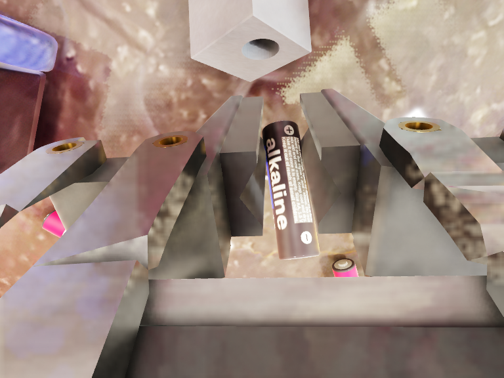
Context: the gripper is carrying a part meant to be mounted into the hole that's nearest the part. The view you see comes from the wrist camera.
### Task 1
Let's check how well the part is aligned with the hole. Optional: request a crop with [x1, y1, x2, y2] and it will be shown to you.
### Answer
[100, 0, 390, 290]
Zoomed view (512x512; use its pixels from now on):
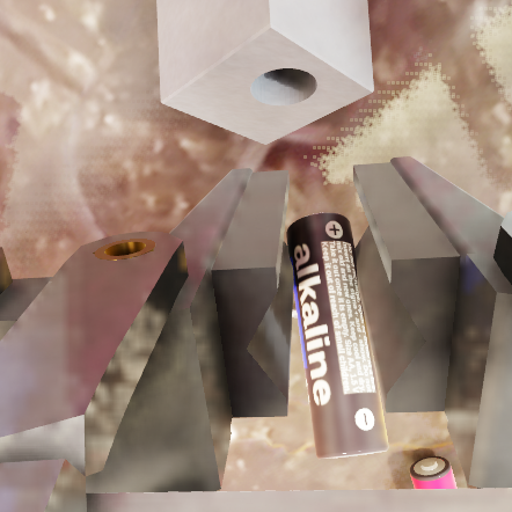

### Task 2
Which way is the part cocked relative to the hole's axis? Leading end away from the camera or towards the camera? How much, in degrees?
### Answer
Away, 10°

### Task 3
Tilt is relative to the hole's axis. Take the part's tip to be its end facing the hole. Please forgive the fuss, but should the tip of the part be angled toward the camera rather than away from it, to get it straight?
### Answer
Yes

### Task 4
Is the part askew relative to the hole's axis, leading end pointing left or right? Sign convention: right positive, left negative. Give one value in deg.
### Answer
-4
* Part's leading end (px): [316, 221]
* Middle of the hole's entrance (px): [283, 88]
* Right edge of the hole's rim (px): [317, 84]
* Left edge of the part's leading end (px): [286, 226]
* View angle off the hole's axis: 60°
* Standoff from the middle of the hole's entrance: 31 mm
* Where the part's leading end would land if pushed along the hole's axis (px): [308, 87]
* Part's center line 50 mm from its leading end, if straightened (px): [331, 453]
